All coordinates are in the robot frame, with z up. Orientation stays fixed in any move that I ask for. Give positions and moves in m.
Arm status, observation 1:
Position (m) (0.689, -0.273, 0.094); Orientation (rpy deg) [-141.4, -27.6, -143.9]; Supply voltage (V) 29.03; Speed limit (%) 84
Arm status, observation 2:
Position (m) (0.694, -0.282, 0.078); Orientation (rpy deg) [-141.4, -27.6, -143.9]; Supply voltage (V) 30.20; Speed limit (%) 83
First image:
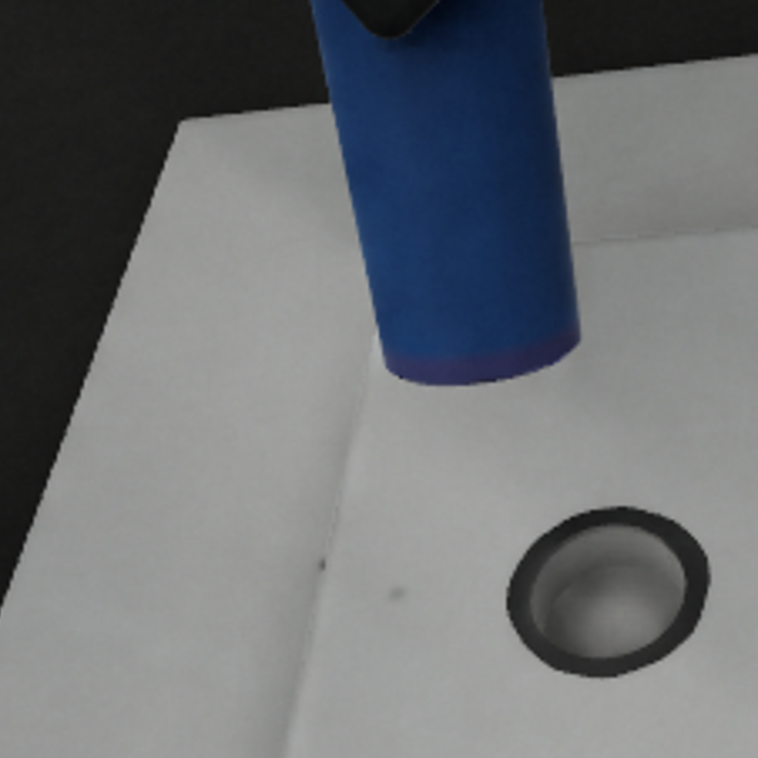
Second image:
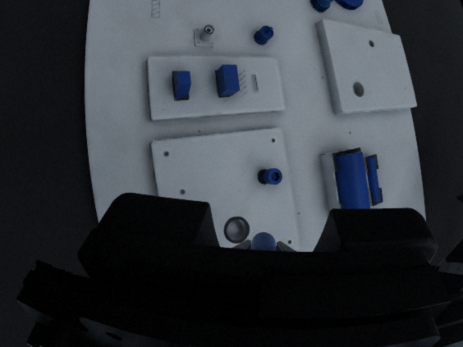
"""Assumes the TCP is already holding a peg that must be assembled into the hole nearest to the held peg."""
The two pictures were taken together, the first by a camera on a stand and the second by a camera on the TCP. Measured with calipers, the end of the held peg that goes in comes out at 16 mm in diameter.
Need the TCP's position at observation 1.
(0.689, -0.273, 0.094)
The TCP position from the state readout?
(0.694, -0.282, 0.078)
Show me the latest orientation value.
[-141.4, -27.6, -143.9]
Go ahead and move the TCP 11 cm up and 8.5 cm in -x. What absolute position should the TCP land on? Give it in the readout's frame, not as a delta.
(0.609, -0.282, 0.188)
